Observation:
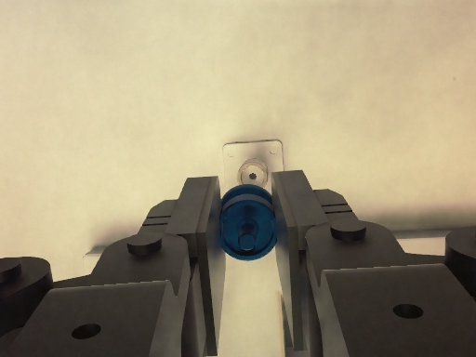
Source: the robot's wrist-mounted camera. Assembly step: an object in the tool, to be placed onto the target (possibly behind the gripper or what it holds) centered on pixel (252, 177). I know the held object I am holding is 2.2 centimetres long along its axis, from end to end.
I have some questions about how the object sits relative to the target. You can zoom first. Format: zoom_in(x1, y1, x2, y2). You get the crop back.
zoom_in(200, 150, 330, 280)
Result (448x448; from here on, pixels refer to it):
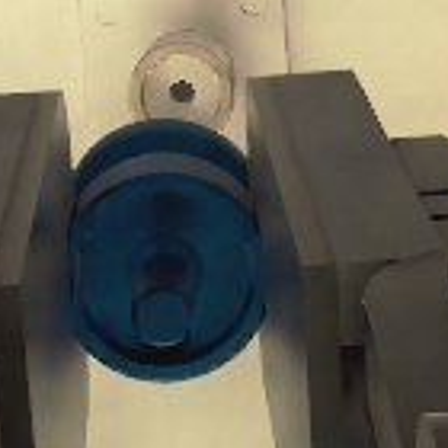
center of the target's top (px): (179, 96)
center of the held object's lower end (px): (165, 213)
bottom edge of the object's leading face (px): (165, 311)
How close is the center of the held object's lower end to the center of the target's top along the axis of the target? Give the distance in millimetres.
Unclear from nearly end-on: probably 4 to 19 mm. A side view would help.
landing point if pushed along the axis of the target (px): (175, 187)
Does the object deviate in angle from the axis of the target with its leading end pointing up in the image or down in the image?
up
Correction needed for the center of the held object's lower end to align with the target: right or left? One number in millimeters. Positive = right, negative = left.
+0.3
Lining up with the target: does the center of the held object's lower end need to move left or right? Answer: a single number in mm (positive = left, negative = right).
-0.3
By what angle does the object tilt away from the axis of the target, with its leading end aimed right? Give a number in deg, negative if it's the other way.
-4
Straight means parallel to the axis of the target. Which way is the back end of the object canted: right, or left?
It's canted right.
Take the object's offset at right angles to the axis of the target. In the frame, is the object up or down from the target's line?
It's down from the line in the frame.
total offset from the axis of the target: 6.9 mm
